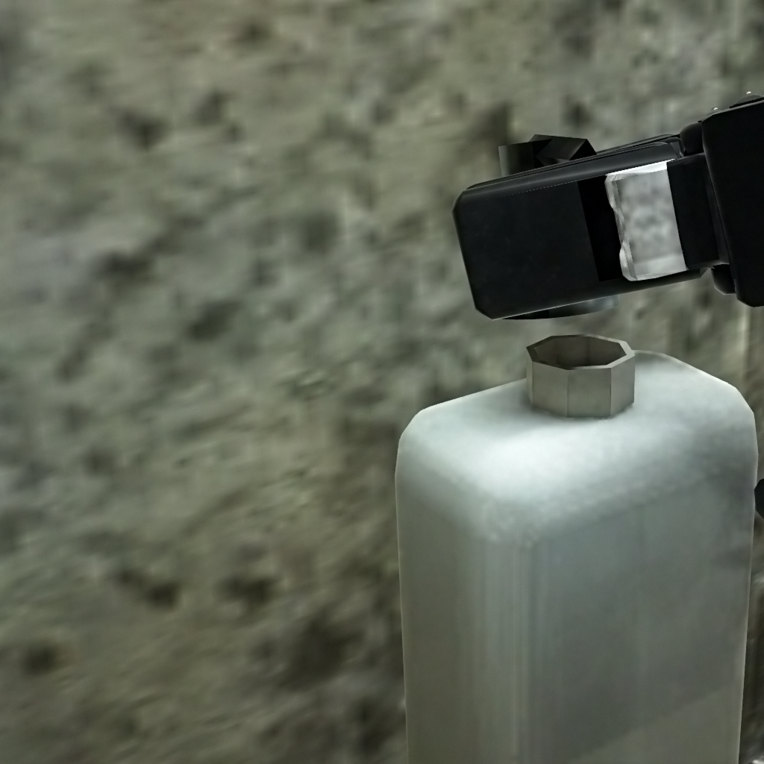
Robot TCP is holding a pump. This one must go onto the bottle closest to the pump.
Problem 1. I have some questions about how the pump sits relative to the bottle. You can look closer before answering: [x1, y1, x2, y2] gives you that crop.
[350, 100, 710, 460]
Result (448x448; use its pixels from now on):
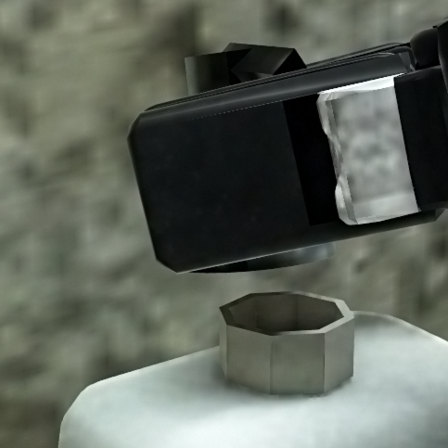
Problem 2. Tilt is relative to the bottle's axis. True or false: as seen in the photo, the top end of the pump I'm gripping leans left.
True
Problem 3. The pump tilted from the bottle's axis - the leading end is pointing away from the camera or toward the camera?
Toward
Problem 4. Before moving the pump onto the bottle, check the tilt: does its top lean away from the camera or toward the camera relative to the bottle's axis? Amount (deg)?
Away, 12.7°
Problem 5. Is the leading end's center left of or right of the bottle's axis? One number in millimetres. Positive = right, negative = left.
-4.6
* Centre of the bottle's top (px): (285, 312)
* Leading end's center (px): (254, 263)
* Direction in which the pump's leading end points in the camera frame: [0.14, 0.98, 0.13]
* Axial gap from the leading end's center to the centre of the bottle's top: 7.6 mm
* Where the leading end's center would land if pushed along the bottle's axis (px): (253, 312)
